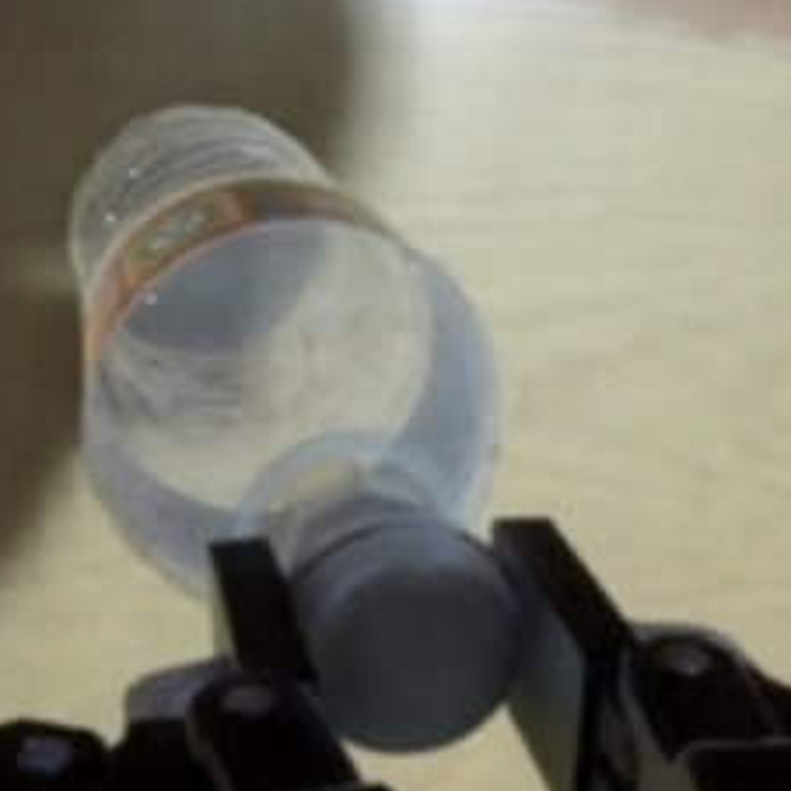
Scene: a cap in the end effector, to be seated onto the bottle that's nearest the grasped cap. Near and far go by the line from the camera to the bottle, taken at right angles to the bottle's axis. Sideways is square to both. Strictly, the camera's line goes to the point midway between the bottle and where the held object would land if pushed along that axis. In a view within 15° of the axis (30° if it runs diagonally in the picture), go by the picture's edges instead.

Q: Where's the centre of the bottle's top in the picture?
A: [366, 567]

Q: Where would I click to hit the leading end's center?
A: [391, 622]

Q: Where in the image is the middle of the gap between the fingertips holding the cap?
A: [379, 600]

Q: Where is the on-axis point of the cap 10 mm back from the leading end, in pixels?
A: [408, 659]

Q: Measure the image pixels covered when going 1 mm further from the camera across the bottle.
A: 6.9

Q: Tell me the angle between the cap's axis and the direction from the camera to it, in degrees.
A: 27

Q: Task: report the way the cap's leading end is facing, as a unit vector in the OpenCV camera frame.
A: [-0.02, -0.41, 0.91]

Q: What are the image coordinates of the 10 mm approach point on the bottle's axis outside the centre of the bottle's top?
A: [382, 604]

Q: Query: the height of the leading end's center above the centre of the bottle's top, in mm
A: 13.6

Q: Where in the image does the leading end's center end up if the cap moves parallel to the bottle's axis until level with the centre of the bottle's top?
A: [368, 571]

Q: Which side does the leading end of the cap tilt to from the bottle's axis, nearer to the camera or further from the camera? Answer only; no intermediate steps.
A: Further

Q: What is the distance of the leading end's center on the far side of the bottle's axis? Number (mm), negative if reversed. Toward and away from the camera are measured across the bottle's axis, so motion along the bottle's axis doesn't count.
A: +0.6
